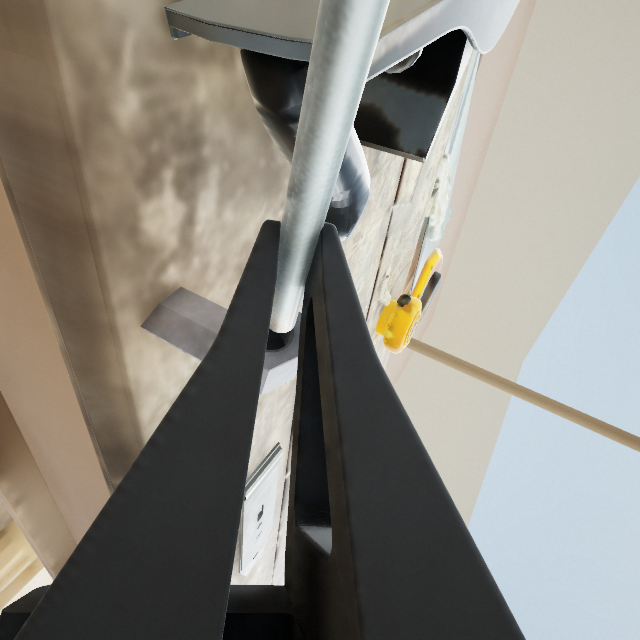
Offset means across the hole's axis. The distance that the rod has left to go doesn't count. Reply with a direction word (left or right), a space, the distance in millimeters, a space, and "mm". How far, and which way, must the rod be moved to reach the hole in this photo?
left 2 mm
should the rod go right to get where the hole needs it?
no
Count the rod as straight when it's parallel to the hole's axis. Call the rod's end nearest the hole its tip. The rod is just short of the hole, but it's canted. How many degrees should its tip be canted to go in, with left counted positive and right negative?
+2°
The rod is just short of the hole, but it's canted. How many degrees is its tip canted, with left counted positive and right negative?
-2°
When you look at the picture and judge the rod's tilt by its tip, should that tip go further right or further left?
The tip should go further left.
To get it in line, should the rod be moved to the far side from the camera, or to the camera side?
To the far side from the camera, 2 mm.
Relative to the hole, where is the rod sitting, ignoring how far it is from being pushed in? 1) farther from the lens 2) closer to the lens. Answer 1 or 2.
2
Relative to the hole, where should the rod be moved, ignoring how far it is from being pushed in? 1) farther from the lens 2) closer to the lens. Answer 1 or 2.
1
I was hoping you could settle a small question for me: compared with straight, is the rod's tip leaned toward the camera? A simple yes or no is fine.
Yes
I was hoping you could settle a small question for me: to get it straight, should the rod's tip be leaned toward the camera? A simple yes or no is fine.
No
